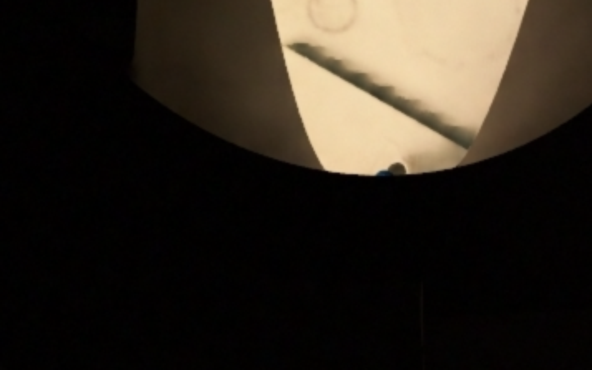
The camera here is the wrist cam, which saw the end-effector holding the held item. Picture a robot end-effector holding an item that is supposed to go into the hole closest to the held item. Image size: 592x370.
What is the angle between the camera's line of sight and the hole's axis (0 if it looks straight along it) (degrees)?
4.9°

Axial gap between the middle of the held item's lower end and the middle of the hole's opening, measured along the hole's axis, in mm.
Can't tell exactly when looking along the axis: probably 1 to 19 mm. A look from the side would help.

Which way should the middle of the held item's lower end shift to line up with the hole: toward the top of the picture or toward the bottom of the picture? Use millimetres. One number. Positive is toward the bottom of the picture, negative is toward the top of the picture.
-1

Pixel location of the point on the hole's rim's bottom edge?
(397, 186)

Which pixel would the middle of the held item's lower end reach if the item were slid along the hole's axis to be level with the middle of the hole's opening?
(383, 176)

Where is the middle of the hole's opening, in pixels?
(397, 174)

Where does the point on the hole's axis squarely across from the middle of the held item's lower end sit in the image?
(399, 177)

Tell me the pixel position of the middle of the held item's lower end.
(384, 180)
